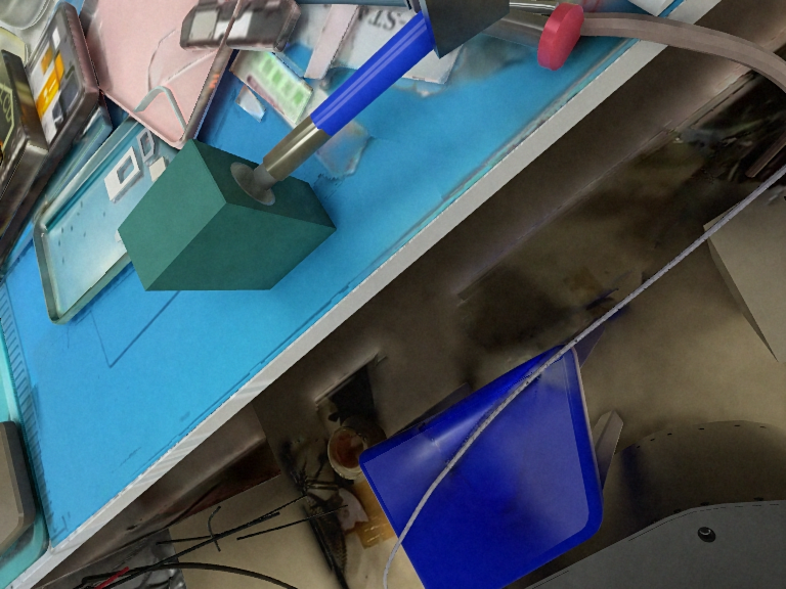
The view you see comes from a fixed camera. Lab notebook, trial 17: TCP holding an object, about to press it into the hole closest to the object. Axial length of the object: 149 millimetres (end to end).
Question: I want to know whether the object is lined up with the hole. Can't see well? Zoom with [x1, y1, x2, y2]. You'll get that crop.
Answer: [220, 90, 360, 230]
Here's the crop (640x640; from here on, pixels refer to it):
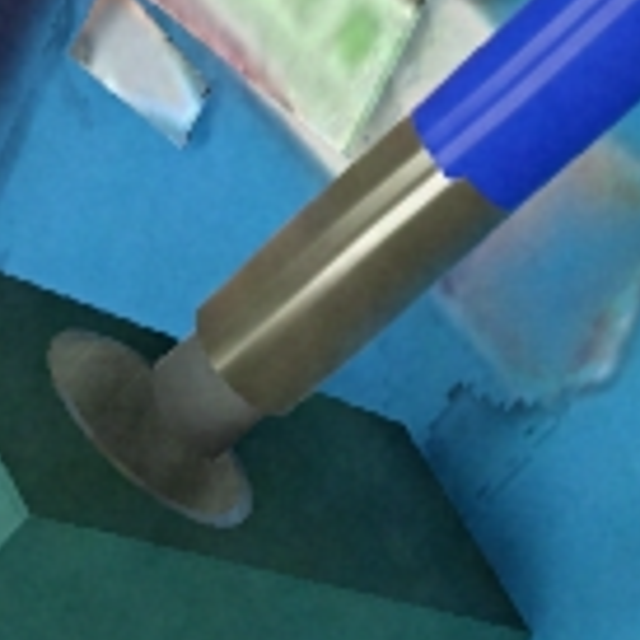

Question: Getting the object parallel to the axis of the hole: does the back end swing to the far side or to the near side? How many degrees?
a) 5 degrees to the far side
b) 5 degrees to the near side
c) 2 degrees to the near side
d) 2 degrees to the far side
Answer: a

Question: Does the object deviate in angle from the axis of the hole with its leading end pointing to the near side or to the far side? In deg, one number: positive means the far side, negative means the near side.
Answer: 5

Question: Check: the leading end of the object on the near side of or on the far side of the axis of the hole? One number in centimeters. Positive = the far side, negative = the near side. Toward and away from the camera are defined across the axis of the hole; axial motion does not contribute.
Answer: 0.21

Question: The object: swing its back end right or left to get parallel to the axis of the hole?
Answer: left

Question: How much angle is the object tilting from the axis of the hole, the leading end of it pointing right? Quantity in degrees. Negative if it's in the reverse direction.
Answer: -4
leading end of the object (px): (187, 410)
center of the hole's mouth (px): (153, 427)
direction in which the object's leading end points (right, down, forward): [-0.78, 0.47, 0.40]
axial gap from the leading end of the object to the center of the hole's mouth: 0.18 cm
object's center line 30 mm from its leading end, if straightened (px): (479, 99)
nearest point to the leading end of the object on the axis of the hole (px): (169, 411)
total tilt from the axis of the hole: 6 degrees
